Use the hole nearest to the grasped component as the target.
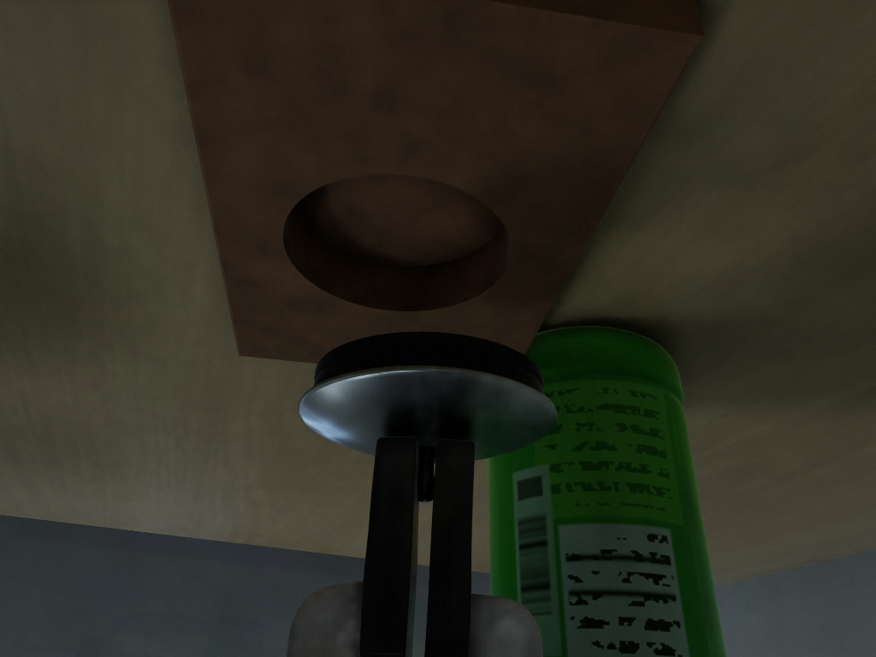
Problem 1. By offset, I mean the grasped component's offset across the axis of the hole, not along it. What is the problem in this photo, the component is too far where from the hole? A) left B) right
B
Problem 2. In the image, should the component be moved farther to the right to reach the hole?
No
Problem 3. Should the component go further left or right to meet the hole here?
left
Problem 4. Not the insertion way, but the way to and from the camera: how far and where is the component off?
3.3 mm too close to the camera
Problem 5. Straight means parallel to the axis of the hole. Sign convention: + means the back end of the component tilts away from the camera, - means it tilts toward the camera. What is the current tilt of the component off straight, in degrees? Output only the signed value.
+3
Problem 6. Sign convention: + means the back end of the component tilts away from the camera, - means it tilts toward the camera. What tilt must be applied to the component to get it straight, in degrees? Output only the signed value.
-3
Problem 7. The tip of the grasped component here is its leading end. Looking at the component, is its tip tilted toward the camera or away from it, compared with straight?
toward
